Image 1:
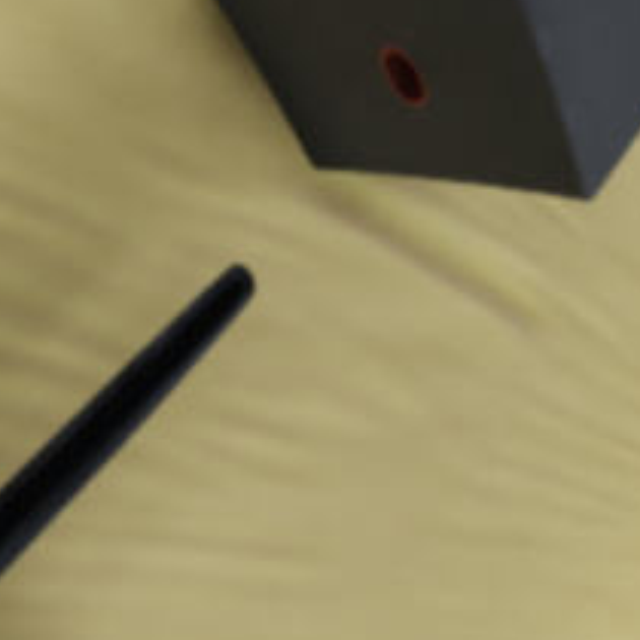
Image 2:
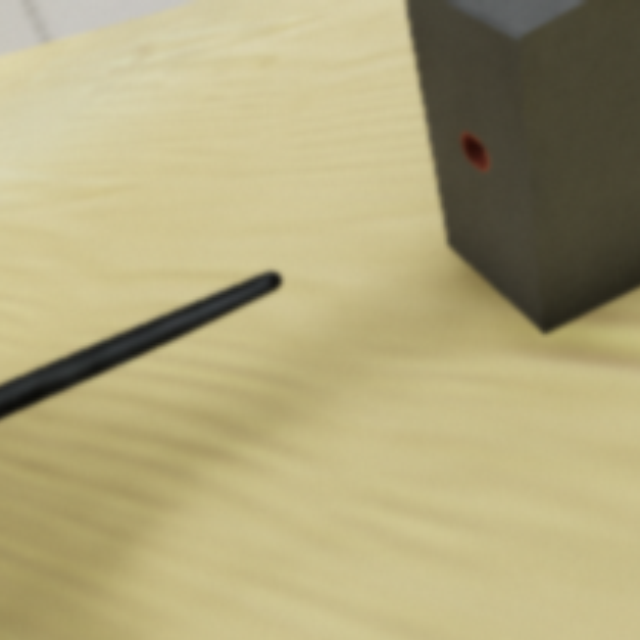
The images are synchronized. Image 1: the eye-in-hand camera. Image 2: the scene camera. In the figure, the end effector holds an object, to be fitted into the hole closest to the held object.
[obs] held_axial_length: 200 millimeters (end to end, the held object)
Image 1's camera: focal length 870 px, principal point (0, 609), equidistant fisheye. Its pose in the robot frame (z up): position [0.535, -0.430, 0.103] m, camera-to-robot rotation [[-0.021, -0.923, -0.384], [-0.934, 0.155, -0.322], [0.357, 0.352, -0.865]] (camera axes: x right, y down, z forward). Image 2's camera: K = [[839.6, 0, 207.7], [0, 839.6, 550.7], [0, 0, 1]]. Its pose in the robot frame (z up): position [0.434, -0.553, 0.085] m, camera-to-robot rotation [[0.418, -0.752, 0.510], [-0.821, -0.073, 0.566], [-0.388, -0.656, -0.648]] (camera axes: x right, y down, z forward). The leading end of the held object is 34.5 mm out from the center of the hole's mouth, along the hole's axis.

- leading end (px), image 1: (249, 274)
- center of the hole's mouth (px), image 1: (403, 76)
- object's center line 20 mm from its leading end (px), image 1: (128, 396)
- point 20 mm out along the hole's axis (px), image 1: (312, 165)
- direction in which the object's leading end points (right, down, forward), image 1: [0.69, -0.72, 0.05]
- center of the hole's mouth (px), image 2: (474, 151)
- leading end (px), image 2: (280, 276)
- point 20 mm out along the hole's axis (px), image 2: (354, 215)
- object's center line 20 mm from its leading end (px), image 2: (159, 330)
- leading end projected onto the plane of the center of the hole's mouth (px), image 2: (490, 166)
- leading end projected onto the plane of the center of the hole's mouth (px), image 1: (413, 106)
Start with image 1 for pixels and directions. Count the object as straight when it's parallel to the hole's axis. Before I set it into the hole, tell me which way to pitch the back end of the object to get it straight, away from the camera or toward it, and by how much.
Away from the camera by 4°
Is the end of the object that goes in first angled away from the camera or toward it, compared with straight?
away
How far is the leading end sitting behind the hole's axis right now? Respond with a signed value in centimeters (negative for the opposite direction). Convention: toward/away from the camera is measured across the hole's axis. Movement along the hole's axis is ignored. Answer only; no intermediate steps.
+0.3
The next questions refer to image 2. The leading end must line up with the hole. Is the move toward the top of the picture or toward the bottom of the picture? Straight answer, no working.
up
